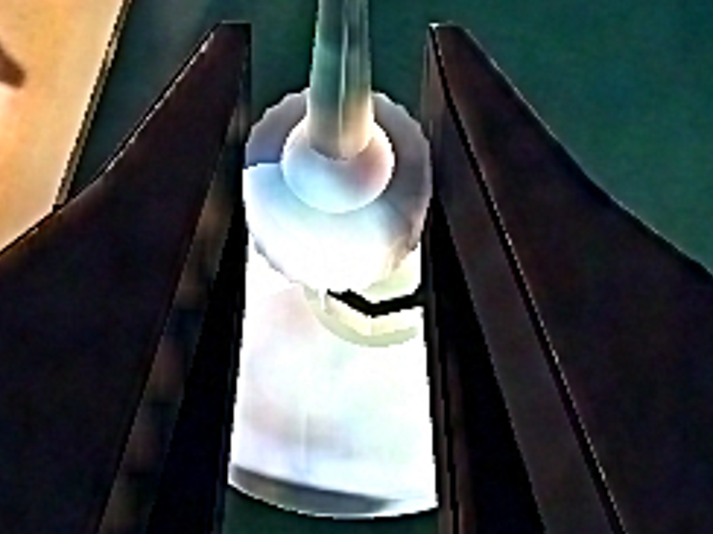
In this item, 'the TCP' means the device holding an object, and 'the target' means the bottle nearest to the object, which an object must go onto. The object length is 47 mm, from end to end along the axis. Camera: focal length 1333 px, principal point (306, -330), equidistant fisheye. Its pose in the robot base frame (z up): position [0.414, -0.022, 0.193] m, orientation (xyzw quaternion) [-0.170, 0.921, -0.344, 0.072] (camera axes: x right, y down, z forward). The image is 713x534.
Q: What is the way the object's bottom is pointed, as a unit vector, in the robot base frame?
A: [0.00, 0.03, -1.00]
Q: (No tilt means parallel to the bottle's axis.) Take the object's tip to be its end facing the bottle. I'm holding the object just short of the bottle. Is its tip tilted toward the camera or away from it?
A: Toward the camera.
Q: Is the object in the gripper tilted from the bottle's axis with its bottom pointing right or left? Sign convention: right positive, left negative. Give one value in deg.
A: -0.2
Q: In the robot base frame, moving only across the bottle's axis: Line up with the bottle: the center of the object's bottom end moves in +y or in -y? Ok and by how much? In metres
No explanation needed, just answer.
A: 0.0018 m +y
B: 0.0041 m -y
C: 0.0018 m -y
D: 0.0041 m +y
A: A
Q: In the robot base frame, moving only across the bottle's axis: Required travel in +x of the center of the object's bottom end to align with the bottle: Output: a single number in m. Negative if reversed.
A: -0.0050
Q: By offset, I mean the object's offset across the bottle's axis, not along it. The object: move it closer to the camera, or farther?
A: Closer
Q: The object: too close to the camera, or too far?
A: Too far
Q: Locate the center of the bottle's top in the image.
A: (380, 253)
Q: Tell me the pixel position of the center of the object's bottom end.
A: (335, 207)
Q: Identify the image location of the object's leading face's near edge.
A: (329, 294)
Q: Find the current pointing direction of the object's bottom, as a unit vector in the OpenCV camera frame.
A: [0.01, 0.68, 0.73]
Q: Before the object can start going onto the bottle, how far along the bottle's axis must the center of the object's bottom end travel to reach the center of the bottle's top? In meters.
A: 0.0033 m
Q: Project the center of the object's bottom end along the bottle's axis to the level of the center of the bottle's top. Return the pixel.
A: (335, 218)
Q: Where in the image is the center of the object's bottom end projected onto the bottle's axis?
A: (382, 243)
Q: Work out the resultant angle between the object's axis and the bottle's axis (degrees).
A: 1.7
